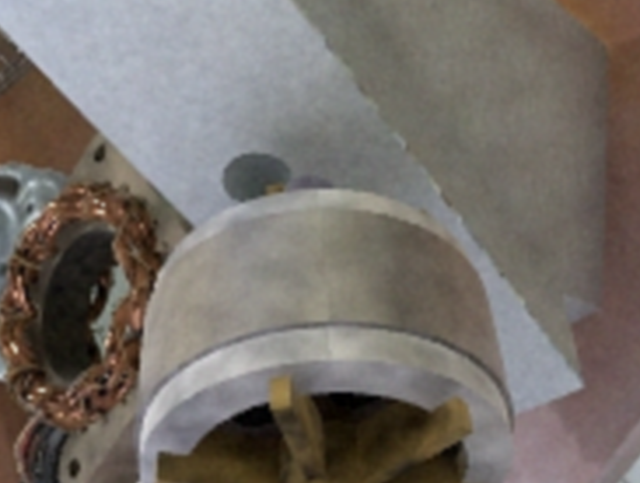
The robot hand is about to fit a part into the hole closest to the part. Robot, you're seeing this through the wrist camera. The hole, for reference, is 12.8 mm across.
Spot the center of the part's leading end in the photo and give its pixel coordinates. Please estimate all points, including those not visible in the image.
(309, 197)
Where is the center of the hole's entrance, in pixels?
(257, 180)
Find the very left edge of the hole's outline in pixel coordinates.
(221, 179)
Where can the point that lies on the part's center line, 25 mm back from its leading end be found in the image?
(316, 303)
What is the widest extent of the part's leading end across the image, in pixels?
57
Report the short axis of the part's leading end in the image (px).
43
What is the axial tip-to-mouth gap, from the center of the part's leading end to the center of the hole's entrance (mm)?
7.8
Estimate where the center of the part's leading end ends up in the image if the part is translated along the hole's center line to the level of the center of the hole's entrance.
(308, 168)
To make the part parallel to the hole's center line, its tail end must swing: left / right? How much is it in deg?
2° left
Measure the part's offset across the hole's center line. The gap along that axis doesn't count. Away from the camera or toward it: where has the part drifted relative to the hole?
Toward it
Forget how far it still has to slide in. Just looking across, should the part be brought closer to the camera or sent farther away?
farther away
